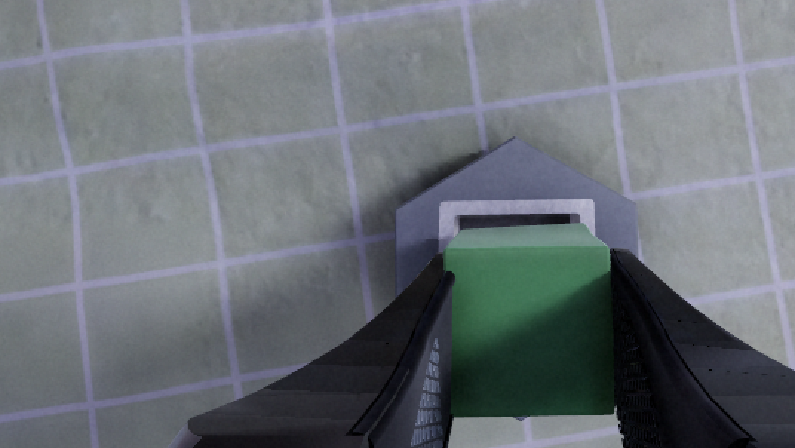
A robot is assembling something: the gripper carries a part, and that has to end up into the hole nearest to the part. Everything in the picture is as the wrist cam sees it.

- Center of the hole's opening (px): (517,277)
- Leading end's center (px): (525,288)
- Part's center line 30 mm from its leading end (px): (528,323)
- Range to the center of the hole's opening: 14.7 cm
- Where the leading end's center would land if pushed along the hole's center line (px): (523,282)
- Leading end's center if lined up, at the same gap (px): (519,283)
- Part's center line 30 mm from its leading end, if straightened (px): (533,324)
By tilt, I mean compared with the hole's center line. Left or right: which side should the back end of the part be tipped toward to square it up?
Right
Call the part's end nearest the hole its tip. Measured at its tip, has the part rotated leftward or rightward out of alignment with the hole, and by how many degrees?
Rightward, 2°
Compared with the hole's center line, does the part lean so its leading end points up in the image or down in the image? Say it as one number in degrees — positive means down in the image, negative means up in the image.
0
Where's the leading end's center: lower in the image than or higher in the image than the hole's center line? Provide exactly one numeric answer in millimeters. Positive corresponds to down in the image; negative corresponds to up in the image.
+1
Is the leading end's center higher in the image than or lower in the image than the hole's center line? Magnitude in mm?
Lower, 1 mm
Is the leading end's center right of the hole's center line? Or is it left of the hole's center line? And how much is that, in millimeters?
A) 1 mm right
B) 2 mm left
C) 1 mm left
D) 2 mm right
D
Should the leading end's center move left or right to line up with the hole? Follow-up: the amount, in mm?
Left, 2 mm
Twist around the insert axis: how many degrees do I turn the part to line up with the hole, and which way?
2°, clockwise
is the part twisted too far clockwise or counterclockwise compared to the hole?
counterclockwise
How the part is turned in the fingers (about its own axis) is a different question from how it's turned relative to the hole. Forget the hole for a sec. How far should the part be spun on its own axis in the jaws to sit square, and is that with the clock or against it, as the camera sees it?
2 degrees with the clock
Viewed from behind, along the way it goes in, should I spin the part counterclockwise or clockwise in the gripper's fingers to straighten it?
clockwise
